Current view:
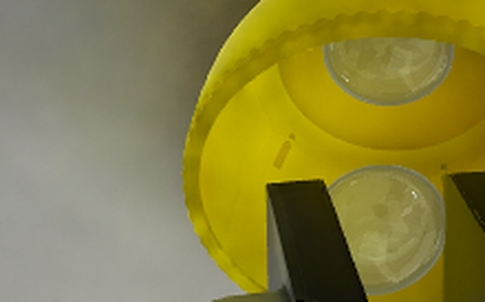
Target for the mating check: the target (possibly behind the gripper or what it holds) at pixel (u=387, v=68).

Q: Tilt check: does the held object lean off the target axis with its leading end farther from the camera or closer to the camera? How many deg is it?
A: 4 deg farther
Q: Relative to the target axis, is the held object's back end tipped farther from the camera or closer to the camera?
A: Closer
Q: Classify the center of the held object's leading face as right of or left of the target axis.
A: Left
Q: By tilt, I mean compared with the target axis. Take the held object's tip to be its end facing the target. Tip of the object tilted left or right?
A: Left
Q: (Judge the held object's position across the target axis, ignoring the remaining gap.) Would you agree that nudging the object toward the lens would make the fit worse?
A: No
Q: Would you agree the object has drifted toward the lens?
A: No
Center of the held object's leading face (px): x=373, y=219
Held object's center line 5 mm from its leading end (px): x=380, y=242
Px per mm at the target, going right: 6.7
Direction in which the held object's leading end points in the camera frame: [-0.08, -0.56, 0.82]
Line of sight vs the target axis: 35 deg
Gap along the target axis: 31.1 mm
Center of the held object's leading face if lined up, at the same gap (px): x=382, y=205
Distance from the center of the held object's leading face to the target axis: 2.8 mm
